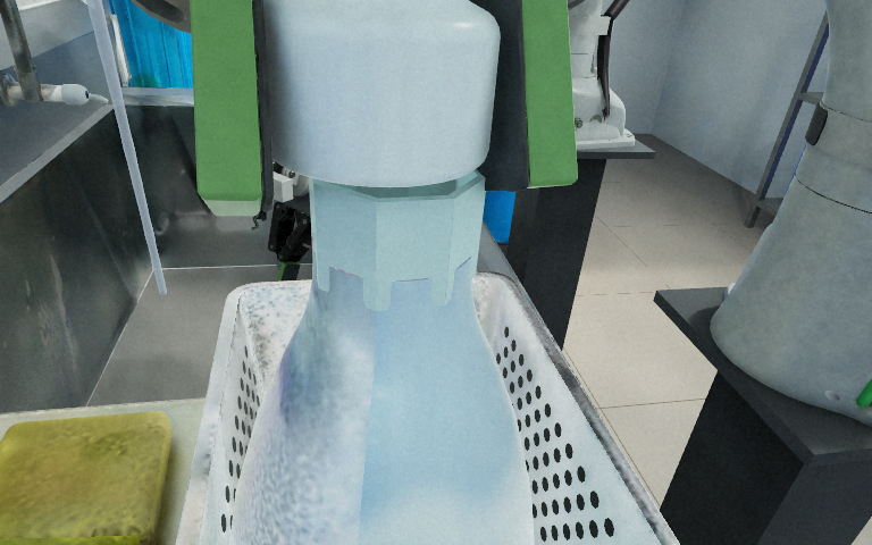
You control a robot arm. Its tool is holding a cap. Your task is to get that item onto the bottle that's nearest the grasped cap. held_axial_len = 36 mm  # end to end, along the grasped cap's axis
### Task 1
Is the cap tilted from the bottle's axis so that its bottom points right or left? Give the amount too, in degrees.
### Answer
1 degree left
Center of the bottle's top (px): (396, 166)
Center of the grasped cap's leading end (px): (377, 150)
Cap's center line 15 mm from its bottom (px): (379, 48)
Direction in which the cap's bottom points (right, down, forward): [-0.07, 0.86, 0.51]
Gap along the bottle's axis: 3 mm
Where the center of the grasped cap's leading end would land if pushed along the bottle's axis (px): (376, 166)
